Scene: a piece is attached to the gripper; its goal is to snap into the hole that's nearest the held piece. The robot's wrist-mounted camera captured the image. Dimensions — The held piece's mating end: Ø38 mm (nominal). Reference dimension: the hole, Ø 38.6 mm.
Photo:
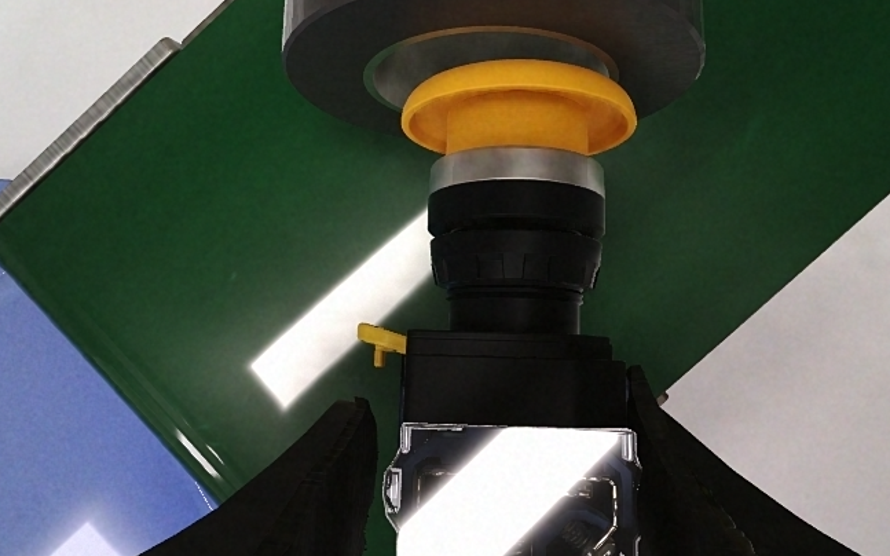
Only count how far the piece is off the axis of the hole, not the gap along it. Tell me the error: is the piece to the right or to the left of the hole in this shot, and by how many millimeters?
To the right, 5 millimeters
